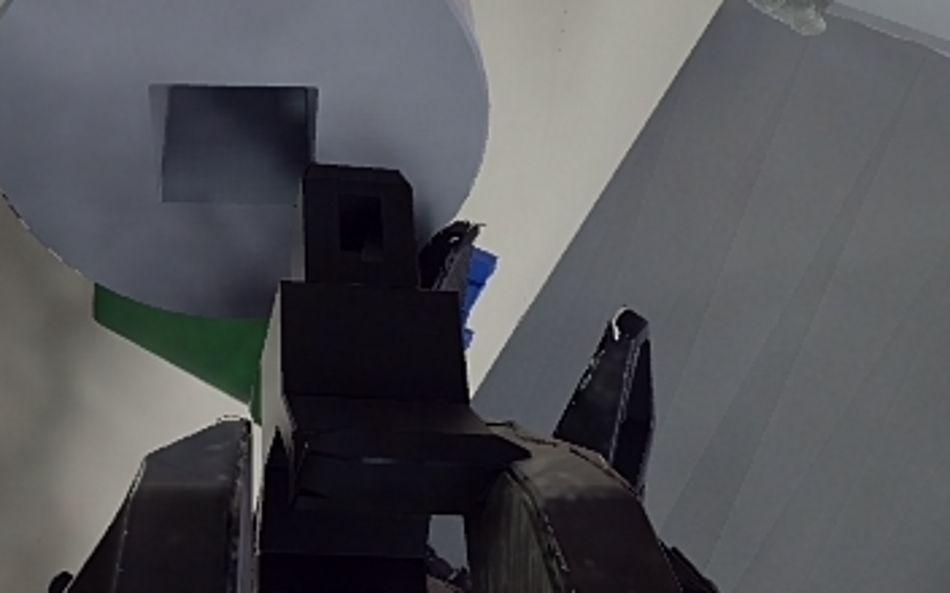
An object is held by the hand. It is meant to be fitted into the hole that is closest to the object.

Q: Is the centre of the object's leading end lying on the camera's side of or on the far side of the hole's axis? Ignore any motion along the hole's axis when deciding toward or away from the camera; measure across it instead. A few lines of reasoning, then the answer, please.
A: Leading end at (348, 188), hole at (234, 147)
Gap along the axis ≈ 10.0 mm
Pushed straight in, it lands at (344, 132)
Its miss has a component of 13.1 px towards the camera
Scale that way ≈ 6.94 px/mm
Offset = 13.1 / 6.94 = 1.9 mm
Answer: camera's side
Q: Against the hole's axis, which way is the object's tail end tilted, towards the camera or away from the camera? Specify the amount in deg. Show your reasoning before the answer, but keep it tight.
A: Leading end at (348, 188)
30 mm back along its center line: (360, 427)
If it were straight, that would be at (362, 394)
The difference has a component of 37.7 px away from the camera
At about 6.39 px/mm, that's 37.7 / 6.39 = 5.9 mm
Its tail end leans asin(5.9 / 30) = 11° that way, so its leading end points towards the camera
Answer: 11° away
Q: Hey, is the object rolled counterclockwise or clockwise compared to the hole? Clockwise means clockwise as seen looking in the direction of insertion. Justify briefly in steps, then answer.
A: Across its leading end, its midline runs from (299, 184) to (396, 191)
Matched to the hole, that would run from (299, 187) to (397, 188)
So it's rolled about 6° clockwise
Answer: clockwise
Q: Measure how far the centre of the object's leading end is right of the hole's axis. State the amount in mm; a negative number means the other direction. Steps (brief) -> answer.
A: Leading end at (348, 188), hole at (234, 147)
Gap along the axis ≈ 10.0 mm
Pushed straight in, it lands at (344, 132)
Its miss has a component of 110.4 px right
Scale that way ≈ 8.45 px/mm
Offset = 110.4 / 8.45 = 13.1 mm
Answer: 13.1
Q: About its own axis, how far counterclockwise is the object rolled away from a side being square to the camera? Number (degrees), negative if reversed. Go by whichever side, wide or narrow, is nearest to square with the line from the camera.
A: -13
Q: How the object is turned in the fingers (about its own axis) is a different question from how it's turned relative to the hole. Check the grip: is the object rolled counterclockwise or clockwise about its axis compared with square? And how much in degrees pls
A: 7° clockwise
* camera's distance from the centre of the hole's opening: 13.3 cm
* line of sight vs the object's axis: 51°
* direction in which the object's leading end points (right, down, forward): [-0.01, -0.90, 0.44]
